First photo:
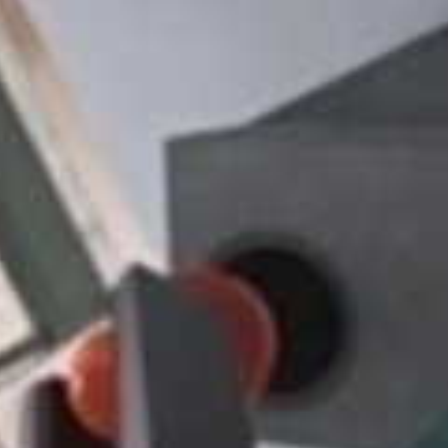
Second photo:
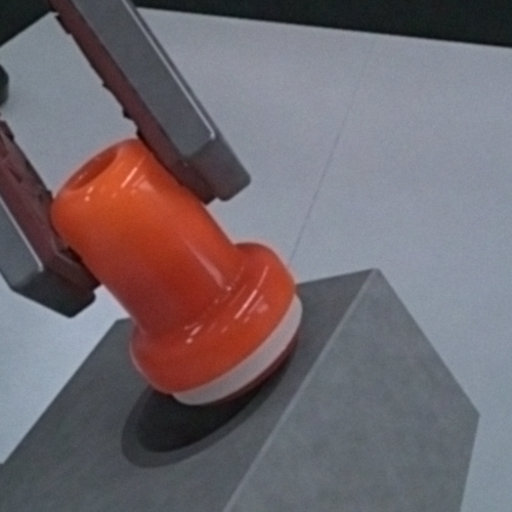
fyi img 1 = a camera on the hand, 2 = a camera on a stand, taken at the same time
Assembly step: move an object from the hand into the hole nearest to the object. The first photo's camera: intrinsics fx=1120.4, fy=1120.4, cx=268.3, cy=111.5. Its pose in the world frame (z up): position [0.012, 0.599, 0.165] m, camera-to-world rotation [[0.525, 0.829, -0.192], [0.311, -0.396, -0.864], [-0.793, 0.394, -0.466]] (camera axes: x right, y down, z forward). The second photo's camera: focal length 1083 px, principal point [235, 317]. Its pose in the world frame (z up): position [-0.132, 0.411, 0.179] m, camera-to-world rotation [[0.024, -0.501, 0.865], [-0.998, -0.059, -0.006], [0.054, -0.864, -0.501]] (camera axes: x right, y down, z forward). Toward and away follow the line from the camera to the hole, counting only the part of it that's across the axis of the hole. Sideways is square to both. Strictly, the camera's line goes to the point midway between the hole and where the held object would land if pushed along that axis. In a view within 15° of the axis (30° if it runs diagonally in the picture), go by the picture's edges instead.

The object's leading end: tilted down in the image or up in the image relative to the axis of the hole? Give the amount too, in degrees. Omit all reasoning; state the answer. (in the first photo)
0 degrees
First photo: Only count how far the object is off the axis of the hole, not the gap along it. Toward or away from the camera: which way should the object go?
Toward the camera
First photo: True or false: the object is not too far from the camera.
False
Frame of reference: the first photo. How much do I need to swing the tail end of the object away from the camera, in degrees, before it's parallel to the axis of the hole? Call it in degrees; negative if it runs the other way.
0
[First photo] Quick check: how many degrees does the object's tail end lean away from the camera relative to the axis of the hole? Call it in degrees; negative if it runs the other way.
0
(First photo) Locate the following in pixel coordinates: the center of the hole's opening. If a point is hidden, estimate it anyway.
[272, 320]
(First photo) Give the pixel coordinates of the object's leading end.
[220, 334]
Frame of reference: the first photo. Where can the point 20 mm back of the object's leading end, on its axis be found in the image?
[162, 364]
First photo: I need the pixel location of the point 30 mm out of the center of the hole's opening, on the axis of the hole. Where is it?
[186, 367]
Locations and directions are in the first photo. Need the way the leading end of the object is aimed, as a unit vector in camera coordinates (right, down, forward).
[0.44, -0.06, 0.90]
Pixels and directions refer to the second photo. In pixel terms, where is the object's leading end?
[243, 355]
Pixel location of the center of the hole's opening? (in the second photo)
[207, 386]
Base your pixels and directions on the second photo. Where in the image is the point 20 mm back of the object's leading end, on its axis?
[161, 255]
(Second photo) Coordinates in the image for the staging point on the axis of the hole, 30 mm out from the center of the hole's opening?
[85, 238]
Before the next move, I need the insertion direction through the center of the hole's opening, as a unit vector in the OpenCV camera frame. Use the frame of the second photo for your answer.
[0.56, 0.72, 0.40]
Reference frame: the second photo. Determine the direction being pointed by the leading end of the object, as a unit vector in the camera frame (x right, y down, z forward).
[0.57, 0.71, 0.41]
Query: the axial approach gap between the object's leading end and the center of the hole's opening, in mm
3.0
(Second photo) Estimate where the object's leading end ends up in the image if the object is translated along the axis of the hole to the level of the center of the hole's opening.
[254, 369]
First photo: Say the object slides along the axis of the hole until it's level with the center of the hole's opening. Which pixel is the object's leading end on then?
[228, 330]
